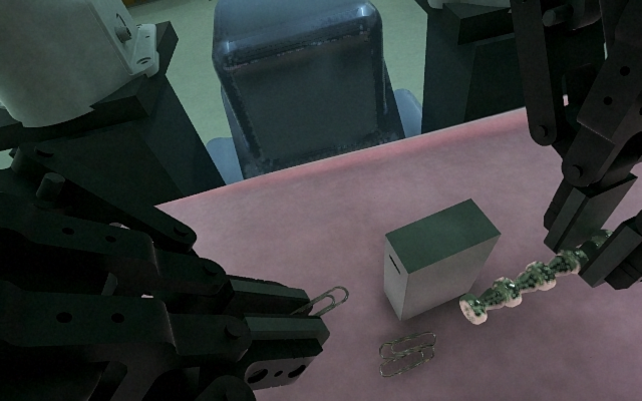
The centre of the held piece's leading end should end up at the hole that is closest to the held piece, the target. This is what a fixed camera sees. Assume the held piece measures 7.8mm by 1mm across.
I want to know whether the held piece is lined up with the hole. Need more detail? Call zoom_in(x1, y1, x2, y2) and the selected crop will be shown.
zoom_in(260, 190, 460, 390)
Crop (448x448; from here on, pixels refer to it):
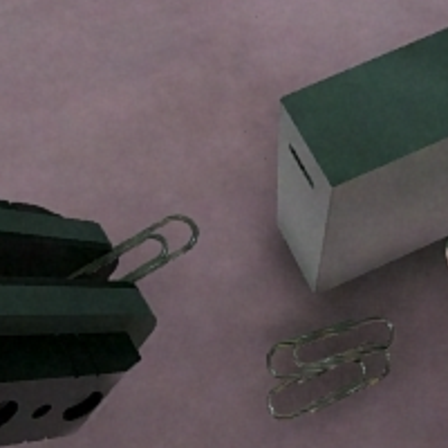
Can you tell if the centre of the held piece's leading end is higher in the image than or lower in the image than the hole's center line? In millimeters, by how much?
Lower, 2 mm
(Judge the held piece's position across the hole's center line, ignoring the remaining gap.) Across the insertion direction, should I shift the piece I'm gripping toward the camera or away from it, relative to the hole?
I should shift it away from the camera.
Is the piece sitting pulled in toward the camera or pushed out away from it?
Pulled in toward the camera, 6 mm.
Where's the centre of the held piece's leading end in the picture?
[195, 223]
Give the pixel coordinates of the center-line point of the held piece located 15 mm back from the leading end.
[119, 267]
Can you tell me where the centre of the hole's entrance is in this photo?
[301, 166]
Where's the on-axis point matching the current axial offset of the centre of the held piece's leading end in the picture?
[188, 214]
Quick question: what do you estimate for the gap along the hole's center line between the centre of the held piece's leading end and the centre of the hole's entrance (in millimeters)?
23 mm
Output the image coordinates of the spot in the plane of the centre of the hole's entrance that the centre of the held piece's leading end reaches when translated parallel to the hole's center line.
[313, 172]
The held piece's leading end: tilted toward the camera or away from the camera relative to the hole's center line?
Away
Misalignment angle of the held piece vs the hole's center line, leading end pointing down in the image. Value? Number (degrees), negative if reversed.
-6
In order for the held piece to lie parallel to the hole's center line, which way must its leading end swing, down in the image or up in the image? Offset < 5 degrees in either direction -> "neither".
Down
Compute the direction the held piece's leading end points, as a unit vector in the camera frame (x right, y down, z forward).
[0.87, -0.43, 0.26]
